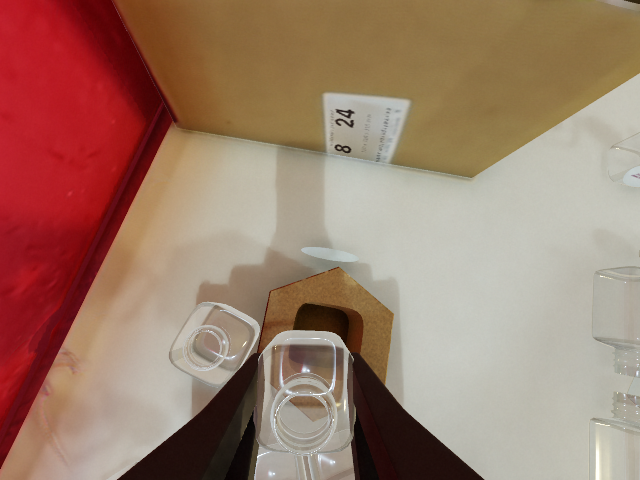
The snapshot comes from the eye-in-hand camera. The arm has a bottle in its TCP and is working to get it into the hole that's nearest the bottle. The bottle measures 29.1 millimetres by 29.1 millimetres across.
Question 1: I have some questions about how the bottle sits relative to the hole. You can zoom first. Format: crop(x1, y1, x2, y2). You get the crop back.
crop(180, 250, 400, 470)
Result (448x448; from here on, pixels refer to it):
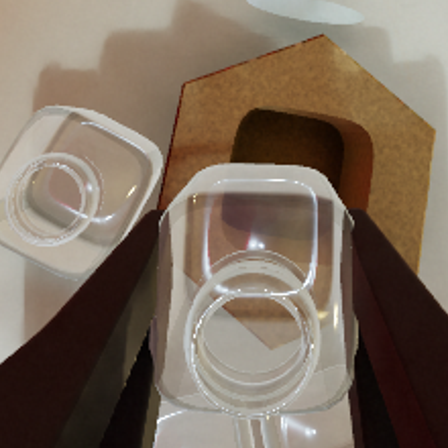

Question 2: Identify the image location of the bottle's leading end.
[259, 238]

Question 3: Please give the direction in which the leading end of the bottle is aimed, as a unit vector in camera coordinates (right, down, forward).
[-0.02, 0.16, 0.99]

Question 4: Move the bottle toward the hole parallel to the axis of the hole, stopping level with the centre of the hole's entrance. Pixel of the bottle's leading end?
[257, 234]

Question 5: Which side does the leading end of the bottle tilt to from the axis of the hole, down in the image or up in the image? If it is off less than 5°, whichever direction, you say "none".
none

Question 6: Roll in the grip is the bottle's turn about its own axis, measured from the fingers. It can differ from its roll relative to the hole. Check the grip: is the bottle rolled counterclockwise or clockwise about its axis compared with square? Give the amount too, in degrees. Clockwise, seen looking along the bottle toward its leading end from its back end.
clockwise, 1.4°

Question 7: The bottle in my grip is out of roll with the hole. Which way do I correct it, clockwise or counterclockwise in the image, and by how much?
Clockwise, by 8.8°.

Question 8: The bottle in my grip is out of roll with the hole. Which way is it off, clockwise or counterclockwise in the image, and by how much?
Counterclockwise, by 8.8°.

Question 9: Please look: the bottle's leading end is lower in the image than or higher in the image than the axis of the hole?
lower

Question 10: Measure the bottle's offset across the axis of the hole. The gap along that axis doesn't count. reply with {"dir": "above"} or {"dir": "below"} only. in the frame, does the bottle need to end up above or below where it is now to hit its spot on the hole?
{"dir": "above"}

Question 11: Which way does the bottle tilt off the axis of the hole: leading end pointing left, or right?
right

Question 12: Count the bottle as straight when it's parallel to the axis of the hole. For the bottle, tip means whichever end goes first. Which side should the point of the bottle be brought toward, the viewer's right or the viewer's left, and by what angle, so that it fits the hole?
The viewer's left, 5.8°
